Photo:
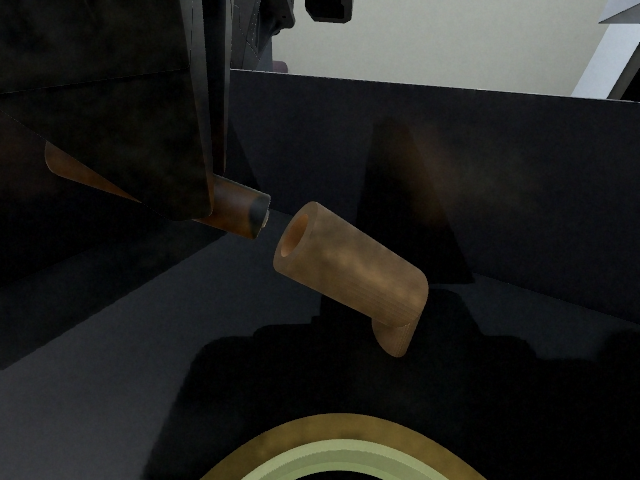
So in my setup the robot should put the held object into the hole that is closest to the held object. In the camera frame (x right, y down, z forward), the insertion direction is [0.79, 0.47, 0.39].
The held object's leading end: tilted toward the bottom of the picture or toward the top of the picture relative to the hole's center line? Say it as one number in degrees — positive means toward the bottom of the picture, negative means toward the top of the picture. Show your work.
Leading end at [266, 219]
10 mm back along its center line: [233, 207]
If it were straight, that would be at [236, 202]
The difference has a component of 6.1 px toward the bottom of the picture
At about 3.51 px/mm, that's 6.1 / 3.51 = 1.7 mm
Its tail end leans asin(1.7 / 10) = 10° that way, so its leading end points toward the top of the picture
=> -10
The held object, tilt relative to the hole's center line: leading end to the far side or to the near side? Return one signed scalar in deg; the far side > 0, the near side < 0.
-6
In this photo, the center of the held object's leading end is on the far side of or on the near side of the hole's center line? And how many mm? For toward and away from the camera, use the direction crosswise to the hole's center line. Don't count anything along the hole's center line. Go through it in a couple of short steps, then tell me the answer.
Leading end at [266, 219], hole at [294, 235]
Gap along the axis ≈ 9.7 mm
Pushed straight in, it lands at [293, 235]
Its miss has a component of 0.3 px to the far side
Scale that way ≈ 0.97 px/mm
Offset = 0.3 / 0.97 = 0.3 mm
=> Far side, 0.3 mm
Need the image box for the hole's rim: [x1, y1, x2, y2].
[281, 214, 308, 256]
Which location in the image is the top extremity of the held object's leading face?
[274, 197]
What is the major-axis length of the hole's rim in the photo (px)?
48 px
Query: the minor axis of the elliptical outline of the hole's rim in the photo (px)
15 px
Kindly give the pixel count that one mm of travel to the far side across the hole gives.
1.0
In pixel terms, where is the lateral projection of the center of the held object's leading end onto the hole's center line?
[267, 219]
